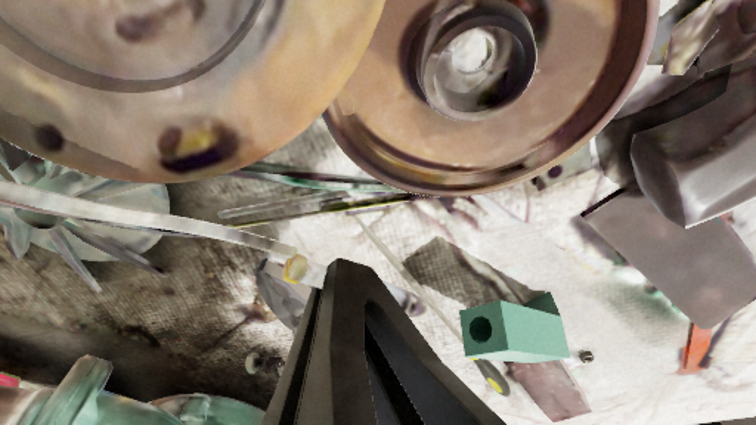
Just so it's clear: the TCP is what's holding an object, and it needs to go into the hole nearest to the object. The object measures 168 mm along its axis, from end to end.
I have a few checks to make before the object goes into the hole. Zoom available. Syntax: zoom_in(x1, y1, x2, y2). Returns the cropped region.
zoom_in(380, 250, 530, 400)
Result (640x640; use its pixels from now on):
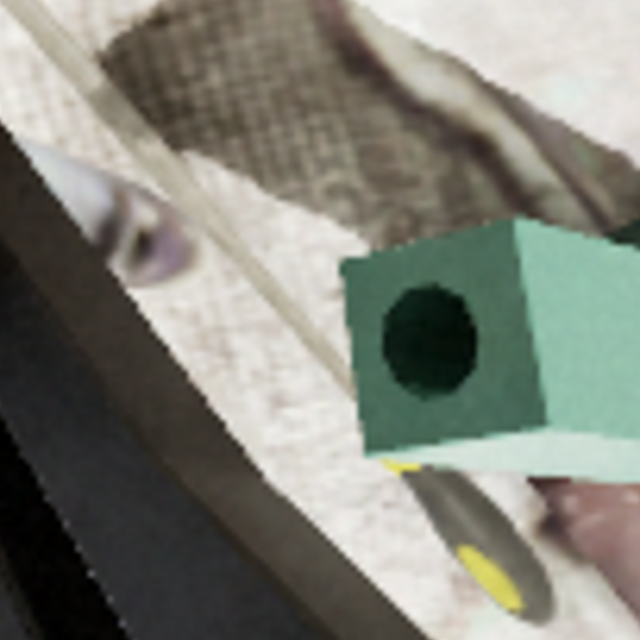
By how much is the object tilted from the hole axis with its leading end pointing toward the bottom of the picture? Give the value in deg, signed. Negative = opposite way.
+4
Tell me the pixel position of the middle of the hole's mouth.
(429, 341)
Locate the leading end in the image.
(197, 258)
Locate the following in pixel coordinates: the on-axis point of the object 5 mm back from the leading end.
(154, 245)
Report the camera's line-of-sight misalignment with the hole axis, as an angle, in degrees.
33°
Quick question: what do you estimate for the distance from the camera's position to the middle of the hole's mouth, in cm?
18.1 cm
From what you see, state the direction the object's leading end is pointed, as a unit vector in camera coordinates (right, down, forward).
[0.76, 0.34, 0.56]
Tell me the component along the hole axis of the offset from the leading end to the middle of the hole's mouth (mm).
35 mm
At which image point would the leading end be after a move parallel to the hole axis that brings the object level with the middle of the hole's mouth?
(431, 304)
